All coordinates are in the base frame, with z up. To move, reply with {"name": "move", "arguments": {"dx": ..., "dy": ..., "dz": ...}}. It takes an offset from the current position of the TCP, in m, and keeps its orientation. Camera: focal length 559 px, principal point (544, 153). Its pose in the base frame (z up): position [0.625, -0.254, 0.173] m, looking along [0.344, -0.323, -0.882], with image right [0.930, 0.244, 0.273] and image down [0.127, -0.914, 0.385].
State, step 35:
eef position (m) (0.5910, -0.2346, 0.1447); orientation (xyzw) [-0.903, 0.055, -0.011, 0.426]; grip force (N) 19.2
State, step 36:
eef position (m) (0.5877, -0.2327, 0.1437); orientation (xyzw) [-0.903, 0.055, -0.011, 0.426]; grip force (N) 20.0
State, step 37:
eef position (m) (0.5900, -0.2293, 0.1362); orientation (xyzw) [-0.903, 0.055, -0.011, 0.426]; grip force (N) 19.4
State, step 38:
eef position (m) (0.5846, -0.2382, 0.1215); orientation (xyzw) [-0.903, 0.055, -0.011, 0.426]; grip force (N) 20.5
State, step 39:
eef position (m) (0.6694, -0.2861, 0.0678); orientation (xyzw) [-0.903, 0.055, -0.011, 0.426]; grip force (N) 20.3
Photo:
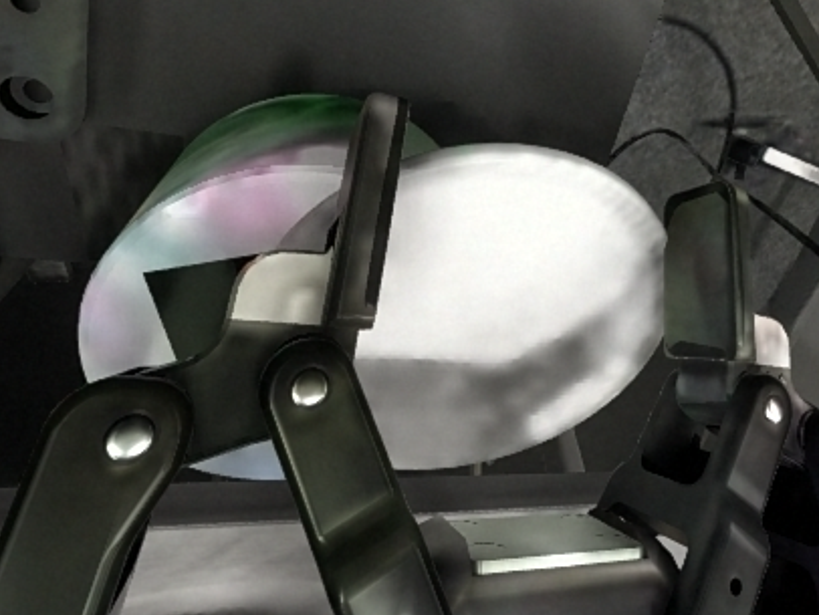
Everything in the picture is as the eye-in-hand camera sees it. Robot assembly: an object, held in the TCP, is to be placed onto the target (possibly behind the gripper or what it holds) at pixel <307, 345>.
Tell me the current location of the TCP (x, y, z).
(0.6694, -0.2861, 0.0678)
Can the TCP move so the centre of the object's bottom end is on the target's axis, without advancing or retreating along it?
{"name": "move", "arguments": {"dx": -0.0391, "dy": -0.0175, "dz": 0.0000}}
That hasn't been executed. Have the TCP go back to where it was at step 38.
{"name": "move", "arguments": {"dx": -0.0848, "dy": 0.0479, "dz": 0.0537}}
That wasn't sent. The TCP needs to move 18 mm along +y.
{"name": "move", "arguments": {"dx": 0.0000, "dy": 0.0180, "dz": 0.0000}}
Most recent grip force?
20.3 N
